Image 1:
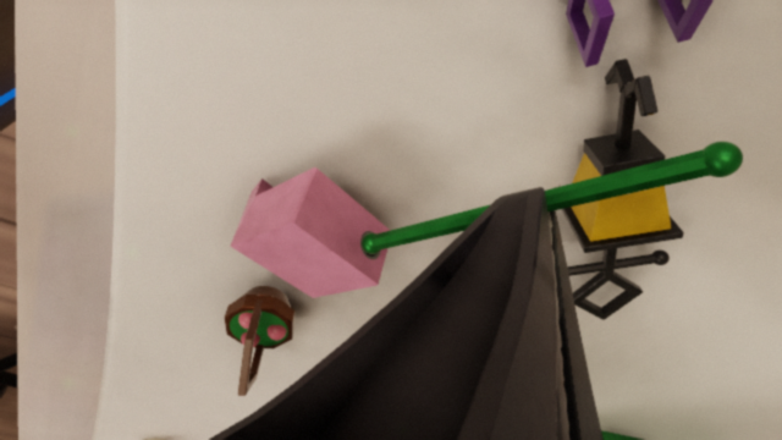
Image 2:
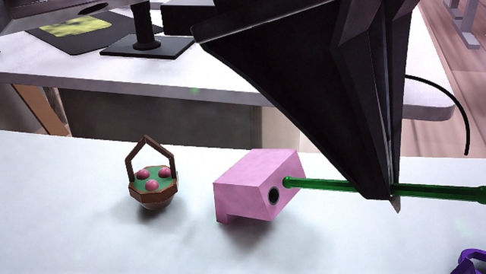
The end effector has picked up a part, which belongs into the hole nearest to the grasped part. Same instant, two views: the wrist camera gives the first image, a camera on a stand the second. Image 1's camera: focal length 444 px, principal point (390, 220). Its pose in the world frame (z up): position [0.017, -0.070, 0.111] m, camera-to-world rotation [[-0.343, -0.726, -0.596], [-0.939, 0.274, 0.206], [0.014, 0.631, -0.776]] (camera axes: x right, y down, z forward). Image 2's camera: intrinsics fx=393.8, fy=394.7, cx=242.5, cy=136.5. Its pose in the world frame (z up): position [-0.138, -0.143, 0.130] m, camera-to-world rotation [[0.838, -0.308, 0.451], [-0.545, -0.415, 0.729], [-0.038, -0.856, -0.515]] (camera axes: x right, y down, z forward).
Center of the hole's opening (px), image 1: (370, 245)
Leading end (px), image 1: (364, 245)
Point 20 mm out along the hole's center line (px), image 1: (429, 229)
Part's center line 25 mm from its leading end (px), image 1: (444, 226)
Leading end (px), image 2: (283, 182)
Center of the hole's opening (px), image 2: (273, 195)
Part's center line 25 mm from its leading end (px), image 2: (334, 185)
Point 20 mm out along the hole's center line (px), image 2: (312, 199)
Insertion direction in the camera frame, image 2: [-0.72, 0.02, 0.70]
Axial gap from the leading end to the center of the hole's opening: 3.6 mm
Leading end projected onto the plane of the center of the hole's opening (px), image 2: (276, 181)
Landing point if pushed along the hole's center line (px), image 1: (354, 248)
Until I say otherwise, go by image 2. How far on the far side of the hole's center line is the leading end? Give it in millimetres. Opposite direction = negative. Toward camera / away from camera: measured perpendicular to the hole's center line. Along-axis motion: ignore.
+1.5
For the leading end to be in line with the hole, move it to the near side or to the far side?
Near side
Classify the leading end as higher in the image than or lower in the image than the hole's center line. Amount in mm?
6.1 mm higher
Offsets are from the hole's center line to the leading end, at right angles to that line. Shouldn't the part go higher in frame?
No
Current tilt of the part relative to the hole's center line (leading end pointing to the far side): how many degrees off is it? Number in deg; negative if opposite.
+1
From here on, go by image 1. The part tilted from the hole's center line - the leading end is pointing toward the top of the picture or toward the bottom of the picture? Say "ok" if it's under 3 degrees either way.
ok
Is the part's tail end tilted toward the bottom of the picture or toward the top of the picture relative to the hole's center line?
Down
